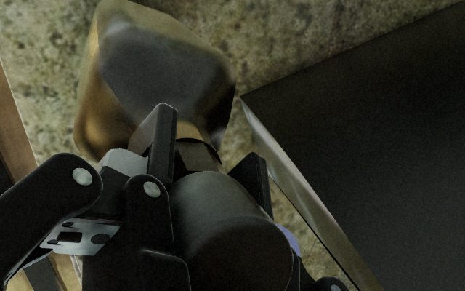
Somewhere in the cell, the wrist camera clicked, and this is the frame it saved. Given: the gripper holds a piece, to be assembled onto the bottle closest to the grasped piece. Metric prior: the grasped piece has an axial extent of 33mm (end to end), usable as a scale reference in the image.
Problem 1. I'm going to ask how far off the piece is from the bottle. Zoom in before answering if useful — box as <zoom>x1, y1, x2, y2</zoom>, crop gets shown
<zoom>100, 111, 280, 291</zoom>
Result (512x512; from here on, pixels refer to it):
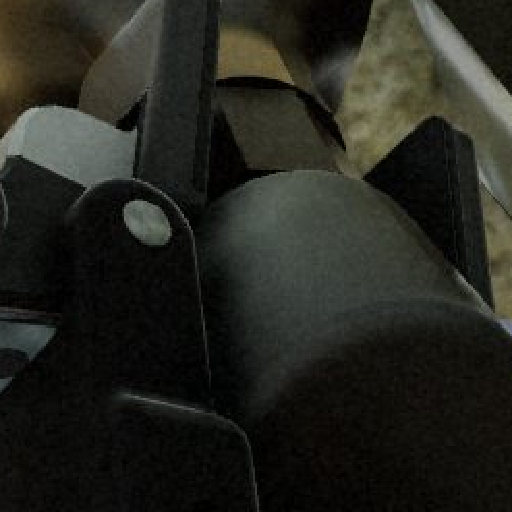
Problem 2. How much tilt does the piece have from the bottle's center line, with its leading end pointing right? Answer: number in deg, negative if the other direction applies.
-4
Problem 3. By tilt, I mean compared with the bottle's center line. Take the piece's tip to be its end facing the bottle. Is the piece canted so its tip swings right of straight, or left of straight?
Left
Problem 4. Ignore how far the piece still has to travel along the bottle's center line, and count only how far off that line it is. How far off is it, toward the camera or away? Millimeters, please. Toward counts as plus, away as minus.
-2 mm
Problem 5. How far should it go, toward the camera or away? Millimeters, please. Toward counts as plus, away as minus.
+2 mm
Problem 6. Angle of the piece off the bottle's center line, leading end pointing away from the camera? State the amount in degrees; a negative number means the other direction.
0
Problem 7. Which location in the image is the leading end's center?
[289, 301]
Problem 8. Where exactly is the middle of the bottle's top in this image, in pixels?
[281, 272]
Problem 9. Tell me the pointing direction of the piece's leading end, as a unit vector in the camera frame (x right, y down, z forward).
[-0.32, -0.31, 0.89]
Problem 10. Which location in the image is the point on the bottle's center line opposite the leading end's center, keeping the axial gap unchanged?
[285, 281]
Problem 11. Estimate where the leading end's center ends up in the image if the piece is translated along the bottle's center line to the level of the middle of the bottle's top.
[285, 293]
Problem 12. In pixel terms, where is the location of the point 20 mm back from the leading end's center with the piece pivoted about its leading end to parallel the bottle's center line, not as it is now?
[331, 403]
